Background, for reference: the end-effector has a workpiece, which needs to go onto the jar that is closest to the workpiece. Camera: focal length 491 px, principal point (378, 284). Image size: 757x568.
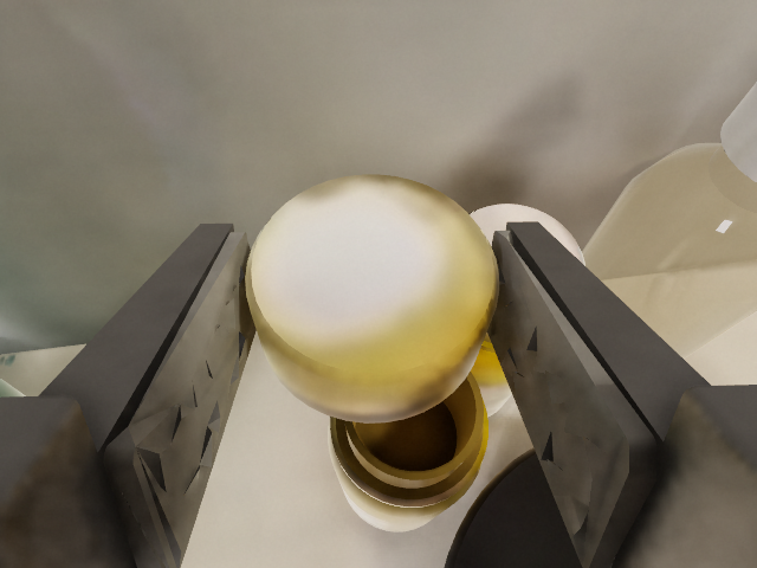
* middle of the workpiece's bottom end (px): (371, 318)
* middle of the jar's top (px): (413, 405)
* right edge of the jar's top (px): (484, 414)
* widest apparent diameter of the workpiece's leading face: 220 px
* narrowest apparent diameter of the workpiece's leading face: 192 px
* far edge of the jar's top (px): (419, 339)
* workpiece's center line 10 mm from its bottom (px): (372, 280)
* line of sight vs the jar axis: 16 degrees
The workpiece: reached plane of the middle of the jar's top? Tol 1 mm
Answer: no
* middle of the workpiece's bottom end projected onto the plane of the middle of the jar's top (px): (371, 376)
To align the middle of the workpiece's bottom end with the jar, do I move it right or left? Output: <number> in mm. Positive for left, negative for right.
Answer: -8.4
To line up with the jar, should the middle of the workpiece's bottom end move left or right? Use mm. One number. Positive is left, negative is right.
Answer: -8.4
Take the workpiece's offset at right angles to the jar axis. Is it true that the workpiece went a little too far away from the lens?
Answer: Yes
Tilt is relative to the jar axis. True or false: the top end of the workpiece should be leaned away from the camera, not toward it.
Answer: False
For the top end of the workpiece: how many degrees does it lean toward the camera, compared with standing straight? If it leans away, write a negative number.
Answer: -4°
